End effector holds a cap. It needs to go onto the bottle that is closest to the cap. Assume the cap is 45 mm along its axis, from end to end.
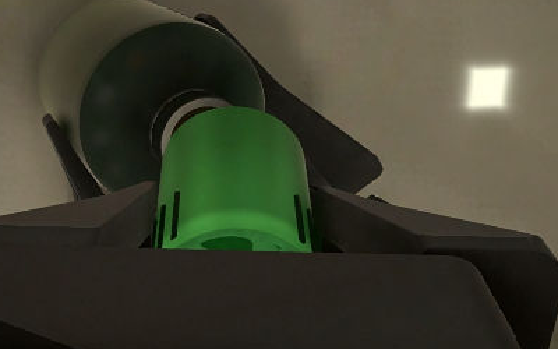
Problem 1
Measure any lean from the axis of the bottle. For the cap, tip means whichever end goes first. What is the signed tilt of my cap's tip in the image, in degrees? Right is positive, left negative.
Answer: 21°

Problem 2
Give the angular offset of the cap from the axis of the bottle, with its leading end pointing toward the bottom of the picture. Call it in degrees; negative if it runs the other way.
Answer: -17

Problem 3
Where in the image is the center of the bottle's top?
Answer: [205, 143]

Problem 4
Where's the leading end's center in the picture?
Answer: [233, 166]

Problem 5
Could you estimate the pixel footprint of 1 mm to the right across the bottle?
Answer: 3.4

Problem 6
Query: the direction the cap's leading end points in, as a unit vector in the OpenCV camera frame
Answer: [-0.01, -0.57, 0.82]

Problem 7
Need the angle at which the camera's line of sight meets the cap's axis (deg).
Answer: 35

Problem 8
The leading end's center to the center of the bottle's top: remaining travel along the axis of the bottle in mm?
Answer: 20.1 mm

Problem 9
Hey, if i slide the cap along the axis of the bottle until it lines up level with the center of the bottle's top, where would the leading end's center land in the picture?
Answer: [206, 145]
